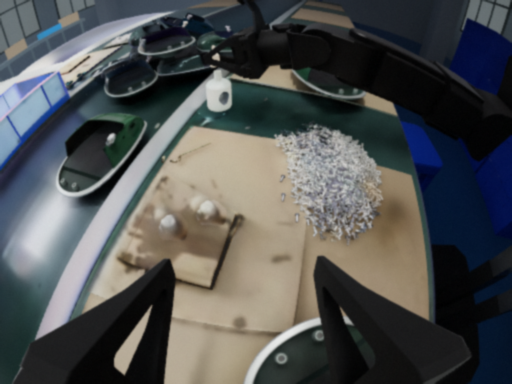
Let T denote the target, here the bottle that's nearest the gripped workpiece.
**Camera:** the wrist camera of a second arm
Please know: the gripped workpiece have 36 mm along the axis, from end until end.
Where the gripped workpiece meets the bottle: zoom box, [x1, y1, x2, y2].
[180, 0, 280, 100]
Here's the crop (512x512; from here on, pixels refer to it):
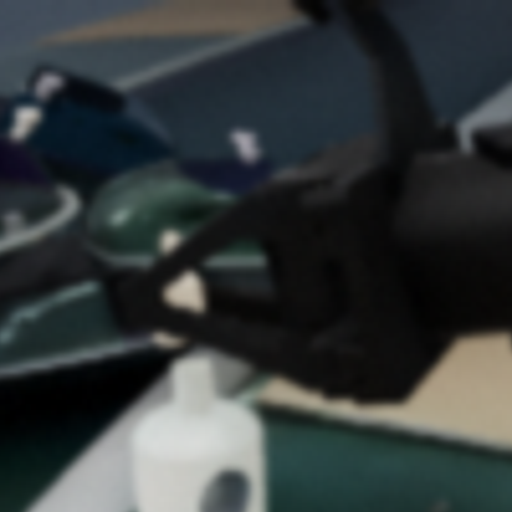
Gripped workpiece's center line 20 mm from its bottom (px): (173, 280)
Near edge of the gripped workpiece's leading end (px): (181, 344)
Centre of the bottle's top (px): (191, 365)
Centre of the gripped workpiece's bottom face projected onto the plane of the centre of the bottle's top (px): (183, 366)

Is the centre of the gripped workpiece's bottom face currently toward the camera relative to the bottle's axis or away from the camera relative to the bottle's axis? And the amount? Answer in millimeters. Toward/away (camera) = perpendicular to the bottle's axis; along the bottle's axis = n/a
Can't tell exactly from this view: somewhere between 14.0 mm toward and 5.0 mm away. I'd look again from closer, or from another side.
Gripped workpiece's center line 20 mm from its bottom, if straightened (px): (176, 280)
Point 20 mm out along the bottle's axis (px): (187, 311)

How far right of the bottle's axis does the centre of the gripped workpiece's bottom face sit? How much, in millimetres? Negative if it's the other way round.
-2.8

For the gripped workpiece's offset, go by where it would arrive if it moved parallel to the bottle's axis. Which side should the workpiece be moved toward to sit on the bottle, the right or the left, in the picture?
right
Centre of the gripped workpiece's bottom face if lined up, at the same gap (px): (189, 333)
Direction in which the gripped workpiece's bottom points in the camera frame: [0.04, 0.62, 0.79]
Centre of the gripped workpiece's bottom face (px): (181, 335)
